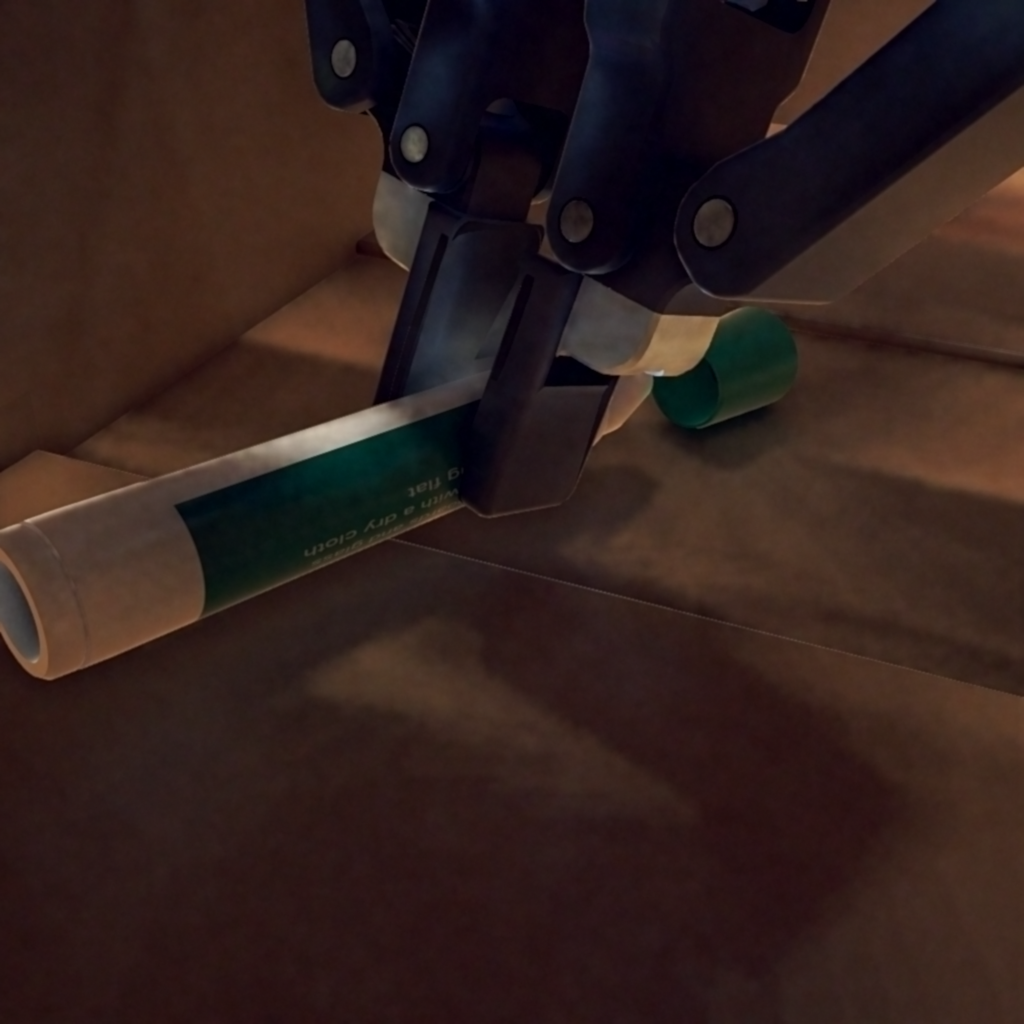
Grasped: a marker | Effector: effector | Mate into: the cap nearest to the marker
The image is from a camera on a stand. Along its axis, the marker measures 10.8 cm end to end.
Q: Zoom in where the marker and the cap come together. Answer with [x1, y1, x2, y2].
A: [520, 240, 770, 490]
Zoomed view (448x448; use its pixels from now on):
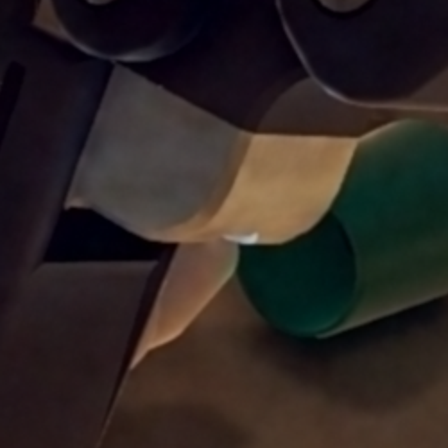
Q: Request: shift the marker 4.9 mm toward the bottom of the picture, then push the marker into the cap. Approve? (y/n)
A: Yes. It's already straight, so go ahead.
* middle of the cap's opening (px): (295, 261)
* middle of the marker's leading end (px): (205, 244)
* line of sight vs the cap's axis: 39°
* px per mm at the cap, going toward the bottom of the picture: 10.0
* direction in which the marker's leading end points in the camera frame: [0.70, -0.32, 0.64]
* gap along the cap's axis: 11.4 mm
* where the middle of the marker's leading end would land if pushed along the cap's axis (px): (276, 216)
